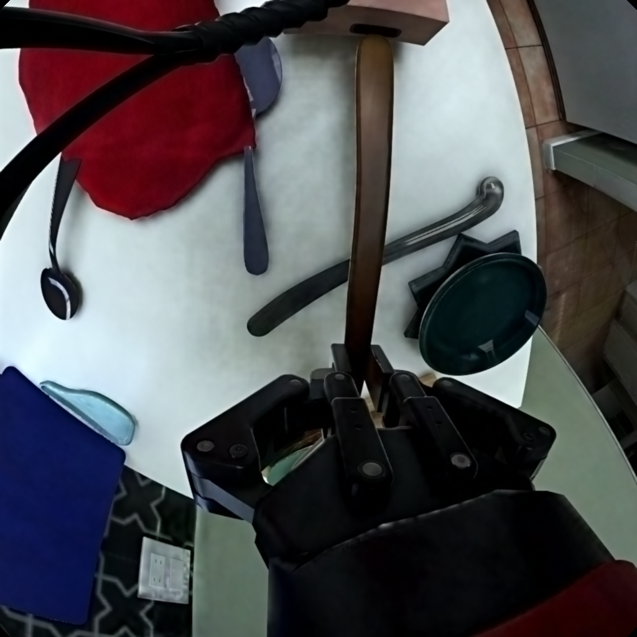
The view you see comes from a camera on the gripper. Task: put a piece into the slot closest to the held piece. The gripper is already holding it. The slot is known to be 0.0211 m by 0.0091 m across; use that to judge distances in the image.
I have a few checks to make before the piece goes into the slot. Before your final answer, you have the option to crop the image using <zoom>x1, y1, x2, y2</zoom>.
<zoom>280, 0, 460, 180</zoom>
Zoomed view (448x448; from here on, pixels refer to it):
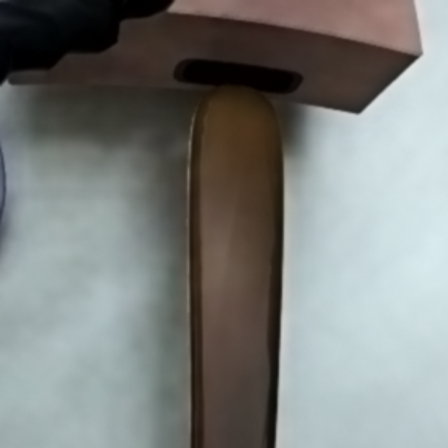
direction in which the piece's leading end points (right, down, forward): [0.05, -0.92, -0.39]
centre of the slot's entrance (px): (238, 76)
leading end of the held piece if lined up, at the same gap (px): (238, 80)
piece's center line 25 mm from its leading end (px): (235, 190)
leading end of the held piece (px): (238, 88)

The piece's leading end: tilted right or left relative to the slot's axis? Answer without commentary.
right

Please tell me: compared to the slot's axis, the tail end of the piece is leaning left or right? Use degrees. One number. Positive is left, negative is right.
4
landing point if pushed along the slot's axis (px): (237, 84)

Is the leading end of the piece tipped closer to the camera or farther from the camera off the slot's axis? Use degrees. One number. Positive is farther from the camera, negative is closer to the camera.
1

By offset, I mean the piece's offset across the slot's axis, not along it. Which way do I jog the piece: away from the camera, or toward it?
toward

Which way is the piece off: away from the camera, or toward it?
away
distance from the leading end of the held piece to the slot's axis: 3.5 mm
